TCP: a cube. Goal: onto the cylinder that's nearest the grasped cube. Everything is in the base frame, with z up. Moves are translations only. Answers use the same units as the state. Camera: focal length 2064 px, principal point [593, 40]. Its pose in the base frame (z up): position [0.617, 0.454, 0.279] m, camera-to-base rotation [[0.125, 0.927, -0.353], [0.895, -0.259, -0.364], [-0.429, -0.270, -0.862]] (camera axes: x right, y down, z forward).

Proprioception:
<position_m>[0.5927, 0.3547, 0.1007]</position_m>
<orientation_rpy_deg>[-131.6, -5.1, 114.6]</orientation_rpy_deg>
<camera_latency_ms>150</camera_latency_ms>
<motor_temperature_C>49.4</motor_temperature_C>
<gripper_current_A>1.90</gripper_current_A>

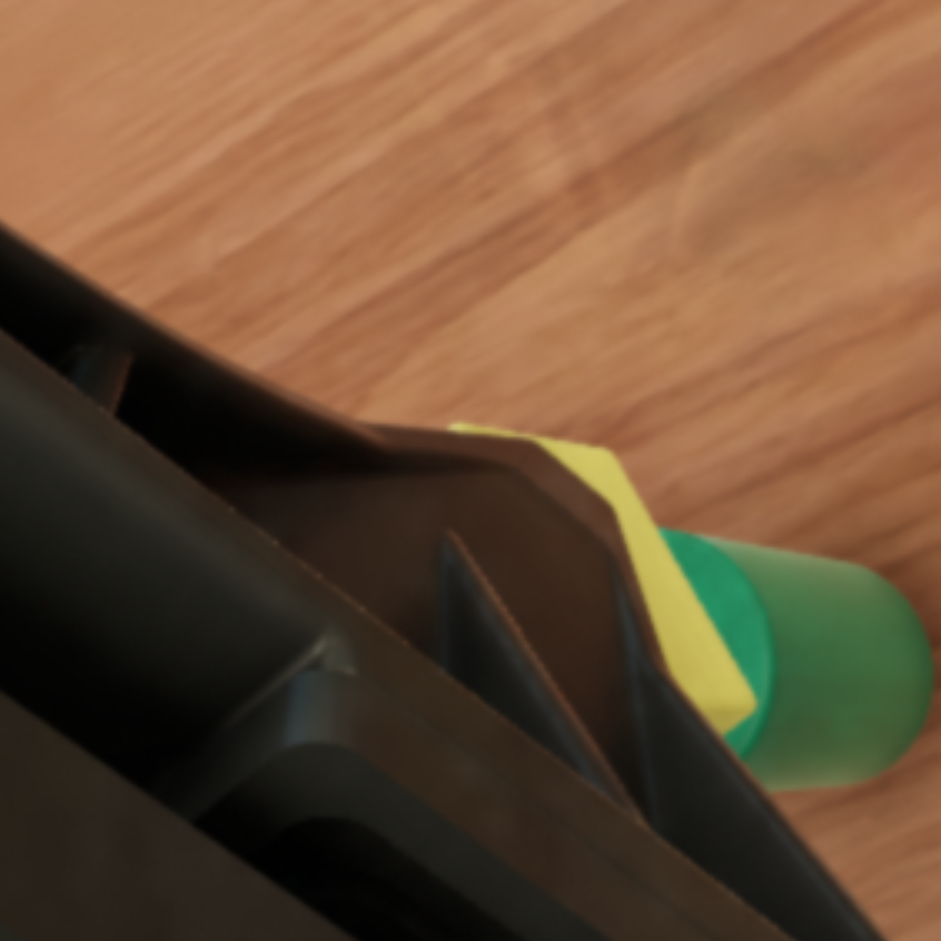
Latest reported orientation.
[-131.6, -5.1, 114.6]
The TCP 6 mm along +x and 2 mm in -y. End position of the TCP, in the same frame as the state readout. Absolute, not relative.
[0.5987, 0.3527, 0.1007]
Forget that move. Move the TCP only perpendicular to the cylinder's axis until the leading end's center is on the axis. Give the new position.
[0.5929, 0.3517, 0.1007]
